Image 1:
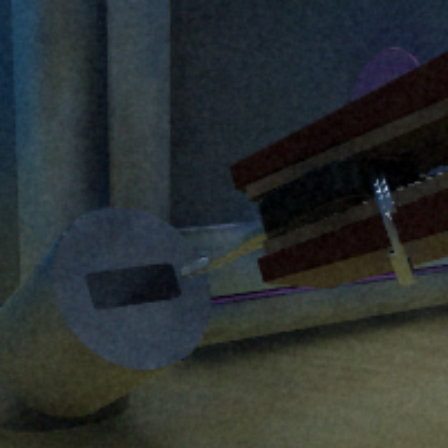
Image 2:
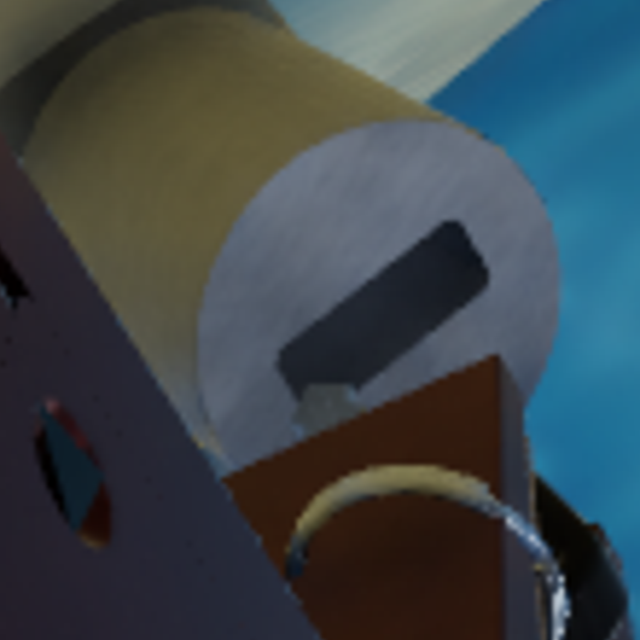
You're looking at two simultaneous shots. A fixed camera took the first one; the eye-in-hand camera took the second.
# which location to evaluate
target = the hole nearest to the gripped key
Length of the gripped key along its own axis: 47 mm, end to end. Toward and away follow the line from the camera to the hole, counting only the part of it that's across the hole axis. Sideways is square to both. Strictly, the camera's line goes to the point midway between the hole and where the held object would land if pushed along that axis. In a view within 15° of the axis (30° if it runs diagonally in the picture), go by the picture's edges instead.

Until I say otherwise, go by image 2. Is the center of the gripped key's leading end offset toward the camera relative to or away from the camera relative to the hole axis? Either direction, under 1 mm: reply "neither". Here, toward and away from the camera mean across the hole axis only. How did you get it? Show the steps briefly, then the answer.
Image 2: leading end at (313, 392), hole at (384, 318)
Image 1: leading end at (180, 277), hole at (134, 285)
Let g be the gap along the axis, d the offset away from image 2's camera, and s the offset downward in image 2
s ≈ 7.3 mm
In image 2 it looks -1.4 mm out along the axis: 0.54 g + 0.84 d - 0.03 s = -1.4
In image 1 it looks 4.1 mm across the axis (down is positive): -0.99 d + 0.14 s = 4.1
Solving: g = 2.6 mm, d = -3.1 mm
Answer: Toward
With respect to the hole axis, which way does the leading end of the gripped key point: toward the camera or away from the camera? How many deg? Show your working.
Leading end at (313, 392)
10 mm back along its center line: (346, 450)
If it were straight, that would be at (375, 439)
The difference has a component of 15.8 px toward the camera
At about 12.19 px/mm, that's 15.8 / 12.19 = 1.3 mm
Its tail end leans asin(1.3 / 10) = 7° that way, so its leading end points away from the camera
Answer: 7° away
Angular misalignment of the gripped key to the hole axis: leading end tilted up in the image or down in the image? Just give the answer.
Up
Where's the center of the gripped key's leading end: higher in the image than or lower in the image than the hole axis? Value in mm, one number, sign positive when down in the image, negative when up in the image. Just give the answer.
7.3
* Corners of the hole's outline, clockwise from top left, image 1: (84, 273), (172, 262), (182, 297), (94, 310)
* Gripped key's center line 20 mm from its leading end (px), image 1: (263, 236)
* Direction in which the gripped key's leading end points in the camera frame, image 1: [-0.53, 0.30, 0.79]
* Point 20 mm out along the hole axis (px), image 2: (517, 409)
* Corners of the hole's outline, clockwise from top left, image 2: (270, 356), (455, 212), (495, 282), (312, 427)
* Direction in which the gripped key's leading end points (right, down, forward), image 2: [-0.25, -0.19, 0.95]
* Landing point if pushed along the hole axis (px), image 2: (298, 380)
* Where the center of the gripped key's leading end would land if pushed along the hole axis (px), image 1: (174, 282)
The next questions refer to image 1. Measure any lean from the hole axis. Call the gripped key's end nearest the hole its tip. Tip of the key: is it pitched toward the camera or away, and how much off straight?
Toward, 9°
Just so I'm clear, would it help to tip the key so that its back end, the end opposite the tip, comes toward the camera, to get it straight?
Yes
